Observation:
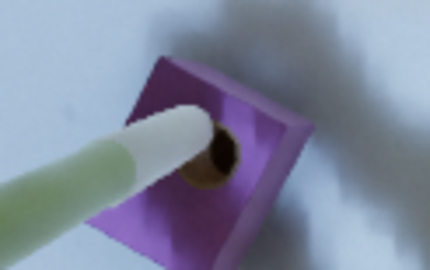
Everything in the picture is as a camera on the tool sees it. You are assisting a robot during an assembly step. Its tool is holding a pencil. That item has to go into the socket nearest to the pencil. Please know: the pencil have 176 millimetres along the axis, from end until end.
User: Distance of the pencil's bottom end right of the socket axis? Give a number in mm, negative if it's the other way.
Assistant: -1.1
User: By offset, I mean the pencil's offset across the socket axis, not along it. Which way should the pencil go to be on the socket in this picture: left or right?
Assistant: right
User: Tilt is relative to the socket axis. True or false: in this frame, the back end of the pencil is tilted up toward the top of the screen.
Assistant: False
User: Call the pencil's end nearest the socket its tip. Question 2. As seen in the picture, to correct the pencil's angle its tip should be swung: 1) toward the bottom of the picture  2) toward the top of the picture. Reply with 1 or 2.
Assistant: 1
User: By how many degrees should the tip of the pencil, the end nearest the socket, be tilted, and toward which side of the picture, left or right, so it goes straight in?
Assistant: 2° to the right
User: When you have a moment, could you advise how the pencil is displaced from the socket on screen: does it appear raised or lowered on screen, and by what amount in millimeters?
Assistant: Raised, 3.9 mm
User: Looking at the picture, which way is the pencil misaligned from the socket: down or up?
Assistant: Up
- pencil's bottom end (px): [189, 129]
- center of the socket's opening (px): [207, 154]
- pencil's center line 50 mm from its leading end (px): [125, 162]
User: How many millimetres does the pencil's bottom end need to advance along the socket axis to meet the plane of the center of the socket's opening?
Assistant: Can't tell exactly from nearly end-on: probably 0 to 22 mm. A side view would settle it.
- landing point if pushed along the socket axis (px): [199, 128]
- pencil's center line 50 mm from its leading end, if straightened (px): [112, 132]
